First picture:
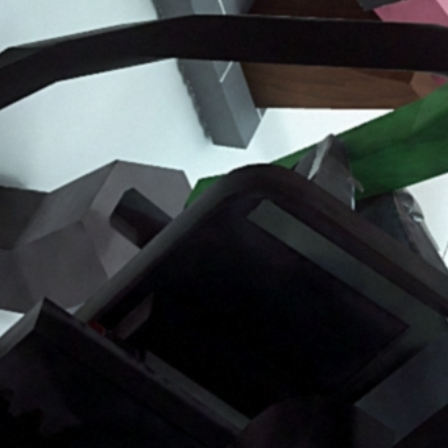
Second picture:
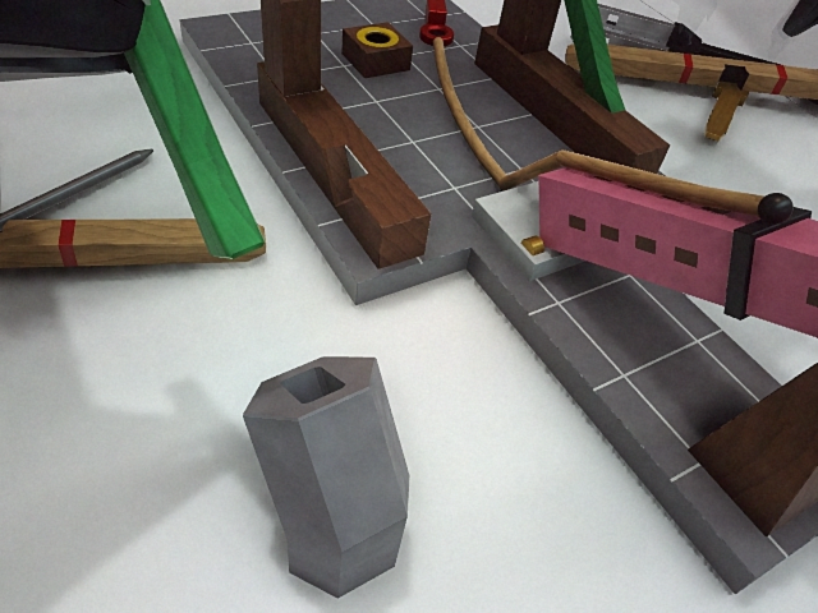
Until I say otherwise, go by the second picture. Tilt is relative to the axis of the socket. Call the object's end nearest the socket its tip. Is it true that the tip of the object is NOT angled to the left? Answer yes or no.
yes
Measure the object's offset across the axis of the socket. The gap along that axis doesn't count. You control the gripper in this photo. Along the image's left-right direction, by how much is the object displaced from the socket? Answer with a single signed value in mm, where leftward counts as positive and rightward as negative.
+5.8 mm
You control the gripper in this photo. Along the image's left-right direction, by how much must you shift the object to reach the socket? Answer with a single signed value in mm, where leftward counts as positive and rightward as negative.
-5.8 mm
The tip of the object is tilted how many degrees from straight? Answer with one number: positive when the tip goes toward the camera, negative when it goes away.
+2°
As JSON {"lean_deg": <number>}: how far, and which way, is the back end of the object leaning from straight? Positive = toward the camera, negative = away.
{"lean_deg": -2}
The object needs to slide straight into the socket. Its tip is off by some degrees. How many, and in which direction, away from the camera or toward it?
2 degrees, toward the camera.
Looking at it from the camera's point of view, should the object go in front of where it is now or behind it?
behind
